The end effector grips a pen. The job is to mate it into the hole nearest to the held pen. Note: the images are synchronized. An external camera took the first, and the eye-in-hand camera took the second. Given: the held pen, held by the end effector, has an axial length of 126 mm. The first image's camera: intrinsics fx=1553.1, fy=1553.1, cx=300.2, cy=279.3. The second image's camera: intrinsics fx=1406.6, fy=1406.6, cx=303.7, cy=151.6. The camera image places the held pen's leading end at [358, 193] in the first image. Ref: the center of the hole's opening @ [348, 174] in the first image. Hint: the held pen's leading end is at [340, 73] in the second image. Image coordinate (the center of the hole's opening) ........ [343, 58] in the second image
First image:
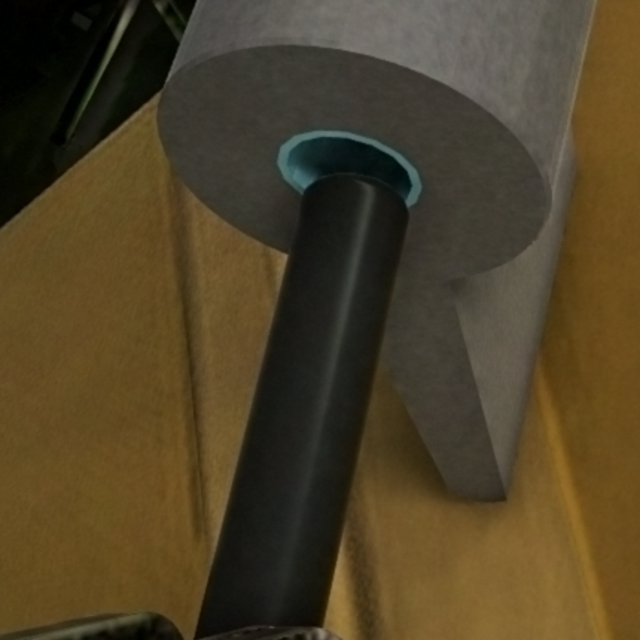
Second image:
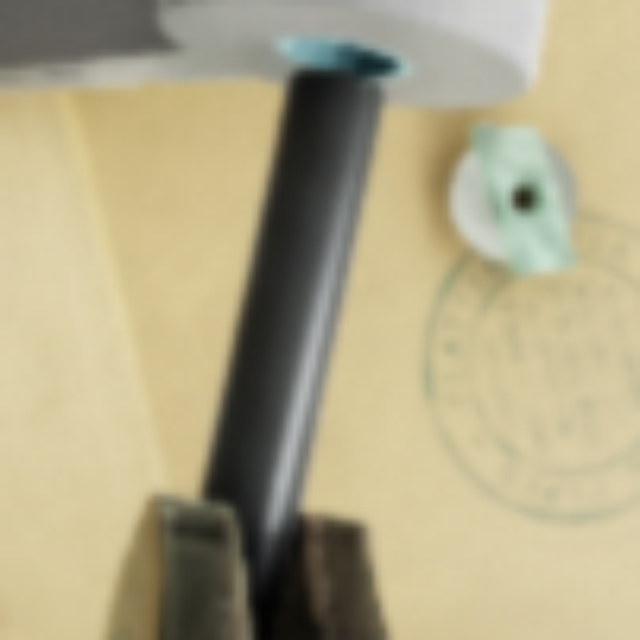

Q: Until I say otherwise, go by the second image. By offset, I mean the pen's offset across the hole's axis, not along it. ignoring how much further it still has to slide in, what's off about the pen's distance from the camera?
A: it's too far

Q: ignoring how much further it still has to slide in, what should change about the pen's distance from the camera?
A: make it closer

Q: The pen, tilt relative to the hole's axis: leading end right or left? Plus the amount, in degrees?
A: Right, 1.4 deg

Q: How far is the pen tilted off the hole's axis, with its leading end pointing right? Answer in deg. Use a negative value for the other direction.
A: 1.4

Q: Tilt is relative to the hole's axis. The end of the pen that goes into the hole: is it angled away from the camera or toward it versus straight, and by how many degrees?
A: Toward the camera, 4.1°

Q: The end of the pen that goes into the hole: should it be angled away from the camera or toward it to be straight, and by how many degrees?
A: Away from the camera, 4.1°
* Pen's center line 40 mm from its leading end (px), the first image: [269, 585]
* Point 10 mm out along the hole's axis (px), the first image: [323, 259]
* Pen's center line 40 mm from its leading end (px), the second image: [262, 449]
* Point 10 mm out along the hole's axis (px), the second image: [326, 150]
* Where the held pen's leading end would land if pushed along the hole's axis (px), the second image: [342, 61]
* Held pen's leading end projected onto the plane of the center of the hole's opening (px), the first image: [361, 182]

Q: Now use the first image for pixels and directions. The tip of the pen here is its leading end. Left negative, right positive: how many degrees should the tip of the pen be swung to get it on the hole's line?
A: 3.1°

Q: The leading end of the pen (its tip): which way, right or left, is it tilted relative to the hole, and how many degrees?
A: Left, 3.1°

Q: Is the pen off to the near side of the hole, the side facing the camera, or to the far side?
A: far

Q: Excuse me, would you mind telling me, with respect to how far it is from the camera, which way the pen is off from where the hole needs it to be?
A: Too far from the camera
